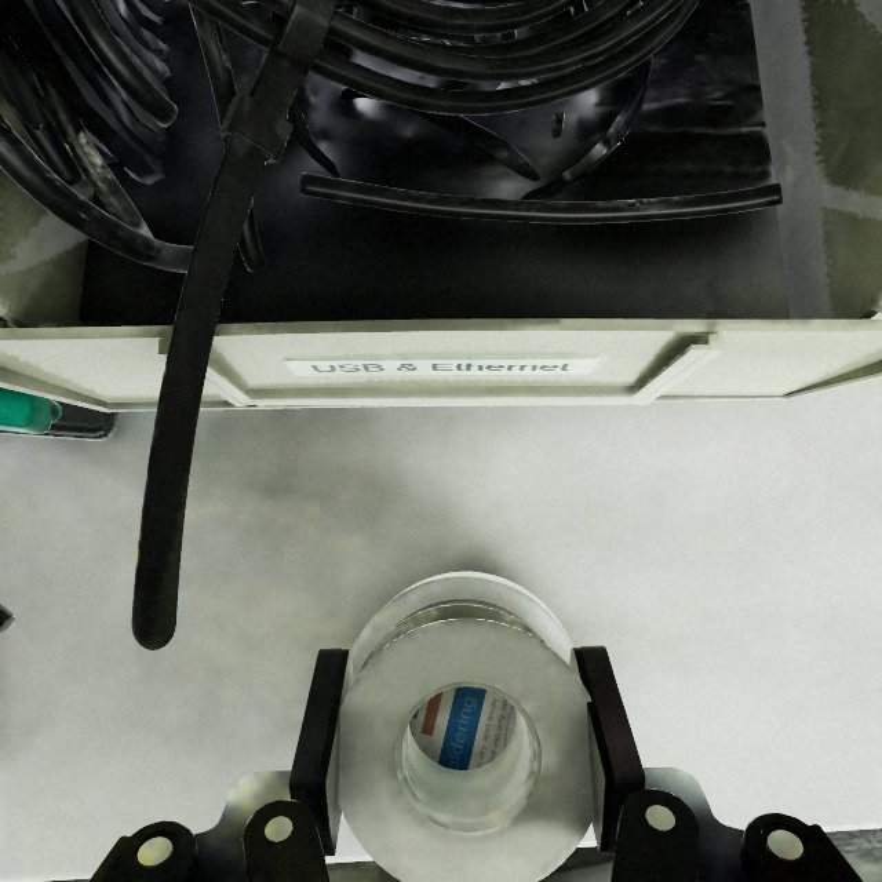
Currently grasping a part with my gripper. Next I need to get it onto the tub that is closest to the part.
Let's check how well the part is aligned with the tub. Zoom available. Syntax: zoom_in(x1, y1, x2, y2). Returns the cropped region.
zoom_in(270, 382, 770, 882)
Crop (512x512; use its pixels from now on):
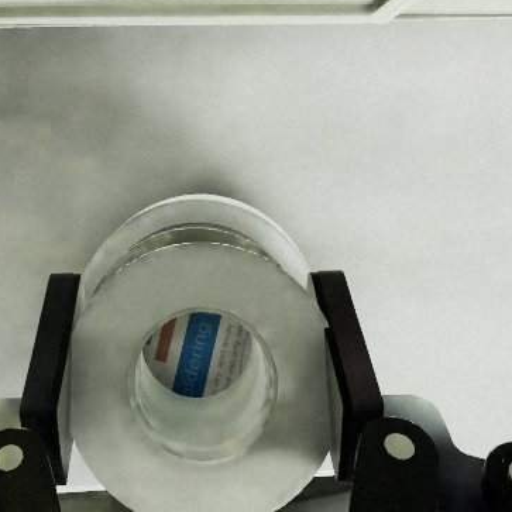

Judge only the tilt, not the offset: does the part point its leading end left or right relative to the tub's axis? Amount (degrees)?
left, 0.2 degrees
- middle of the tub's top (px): (197, 333)
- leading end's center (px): (196, 340)
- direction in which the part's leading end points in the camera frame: [0.01, 0.17, 0.98]
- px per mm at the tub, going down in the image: 4.2

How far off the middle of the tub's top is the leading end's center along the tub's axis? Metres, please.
Can't tell exactly when looking along the axis: probably 0.0020 to 0.0230 m. A look from the side would settle it.
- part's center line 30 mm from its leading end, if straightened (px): (198, 373)
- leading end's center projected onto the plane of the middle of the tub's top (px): (196, 333)
